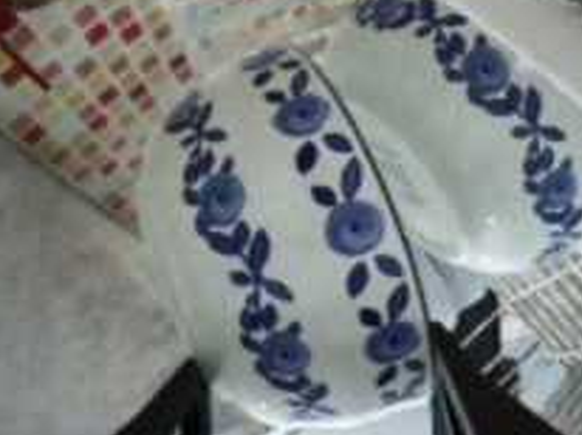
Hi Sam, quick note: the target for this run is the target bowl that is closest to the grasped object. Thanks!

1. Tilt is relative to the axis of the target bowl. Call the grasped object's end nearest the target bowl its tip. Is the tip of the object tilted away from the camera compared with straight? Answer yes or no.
yes

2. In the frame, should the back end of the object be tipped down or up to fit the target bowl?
down

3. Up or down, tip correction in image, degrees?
Up 17°

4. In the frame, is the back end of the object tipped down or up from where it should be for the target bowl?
up
